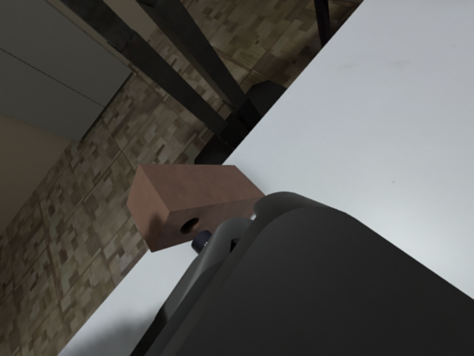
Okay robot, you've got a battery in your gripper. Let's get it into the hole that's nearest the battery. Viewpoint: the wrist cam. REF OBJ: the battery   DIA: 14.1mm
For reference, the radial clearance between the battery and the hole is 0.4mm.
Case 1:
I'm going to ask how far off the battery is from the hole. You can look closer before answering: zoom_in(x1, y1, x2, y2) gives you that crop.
zoom_in(140, 200, 240, 300)
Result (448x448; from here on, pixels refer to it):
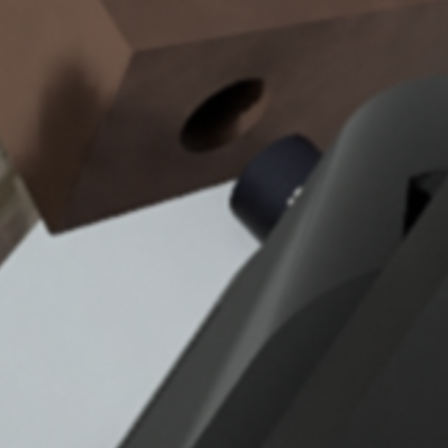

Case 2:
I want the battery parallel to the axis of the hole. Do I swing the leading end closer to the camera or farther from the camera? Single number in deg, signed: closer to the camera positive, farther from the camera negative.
2

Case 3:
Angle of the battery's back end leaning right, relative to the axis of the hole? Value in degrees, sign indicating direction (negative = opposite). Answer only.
9

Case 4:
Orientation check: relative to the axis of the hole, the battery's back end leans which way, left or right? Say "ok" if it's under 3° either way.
Right

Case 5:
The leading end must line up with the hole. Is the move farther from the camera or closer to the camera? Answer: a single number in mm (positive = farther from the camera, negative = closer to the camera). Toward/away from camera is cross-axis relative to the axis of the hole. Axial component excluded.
-0.4

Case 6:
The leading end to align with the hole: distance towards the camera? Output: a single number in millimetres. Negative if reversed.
0.4
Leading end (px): (267, 172)
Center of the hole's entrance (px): (226, 116)
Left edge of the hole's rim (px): (182, 147)
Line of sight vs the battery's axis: 64°
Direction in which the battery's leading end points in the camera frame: [-0.71, -0.51, 0.48]
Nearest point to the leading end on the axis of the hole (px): (265, 172)
